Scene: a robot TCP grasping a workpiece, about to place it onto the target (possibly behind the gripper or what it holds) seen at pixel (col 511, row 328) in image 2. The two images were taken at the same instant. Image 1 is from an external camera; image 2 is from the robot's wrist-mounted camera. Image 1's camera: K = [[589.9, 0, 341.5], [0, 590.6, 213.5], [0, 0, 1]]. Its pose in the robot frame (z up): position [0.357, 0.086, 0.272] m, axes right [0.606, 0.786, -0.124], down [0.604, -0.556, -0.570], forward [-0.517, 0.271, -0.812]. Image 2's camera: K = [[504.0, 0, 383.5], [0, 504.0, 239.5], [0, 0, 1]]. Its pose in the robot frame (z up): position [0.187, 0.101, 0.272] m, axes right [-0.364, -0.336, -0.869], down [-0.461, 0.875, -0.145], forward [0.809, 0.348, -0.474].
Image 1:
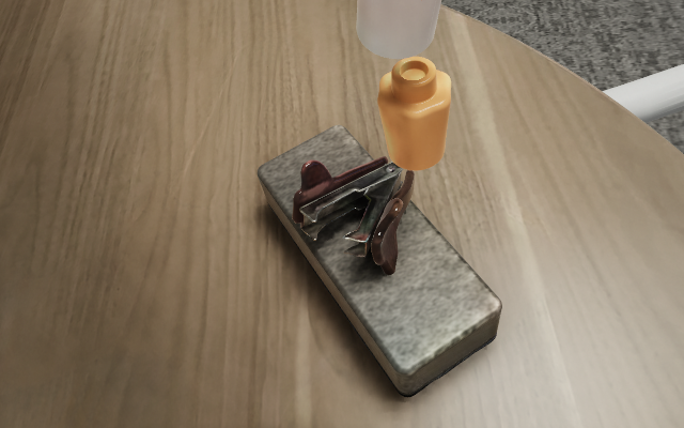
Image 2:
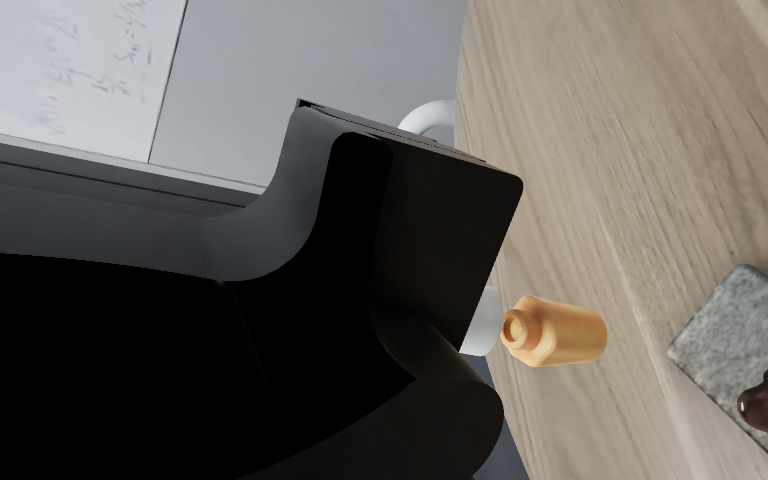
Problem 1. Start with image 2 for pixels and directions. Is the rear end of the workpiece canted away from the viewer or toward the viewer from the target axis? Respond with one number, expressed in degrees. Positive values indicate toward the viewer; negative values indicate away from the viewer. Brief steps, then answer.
If it were straight, the workpiece would be seen about 49° from end-on
It's seen about 60° from end-on
Its rear end leans 60 - 49 = 11° away from the viewer, so its leading end points toward the viewer
So: -11
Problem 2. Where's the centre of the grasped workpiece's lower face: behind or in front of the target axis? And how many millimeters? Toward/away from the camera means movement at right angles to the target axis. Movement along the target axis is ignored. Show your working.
Image 2: leading end at [484, 321], target at [511, 328]
Image 1: leading end at [395, 29], target at [413, 70]
Let g be the gap along the axis, d the offset away from image 2's camera, and s the offset downward in image 2
s ≈ -1.4 mm
In image 2 it looks 6.7 mm out along the axis: 0.73 g + 0.69 d = 6.7
In image 1 it looks -3.8 mm across the axis (right is positive): 0.96 d + 0.29 s = -3.8
Solving: g = 12.5 mm, d = -3.5 mm
So: In front, 3.5 mm
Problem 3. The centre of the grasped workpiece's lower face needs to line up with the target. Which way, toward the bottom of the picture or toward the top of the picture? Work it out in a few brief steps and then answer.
Leading end at [484, 321], target at [511, 328]
Gap along the axis ≈ 12.5 mm
Pushed straight on, it lands at [521, 324]
Its miss has a component of 5.4 px toward the top of the picture
Scale that way ≈ 3.81 px/mm
Offset = 5.4 / 3.81 = 1.4 mm
So: Down
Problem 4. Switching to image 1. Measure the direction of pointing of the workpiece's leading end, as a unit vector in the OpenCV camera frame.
[-0.01, 0.44, 0.90]
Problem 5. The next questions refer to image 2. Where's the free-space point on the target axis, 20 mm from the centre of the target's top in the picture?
[451, 323]
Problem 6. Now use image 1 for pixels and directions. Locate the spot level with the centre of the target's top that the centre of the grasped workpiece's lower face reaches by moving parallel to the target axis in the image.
[397, 72]
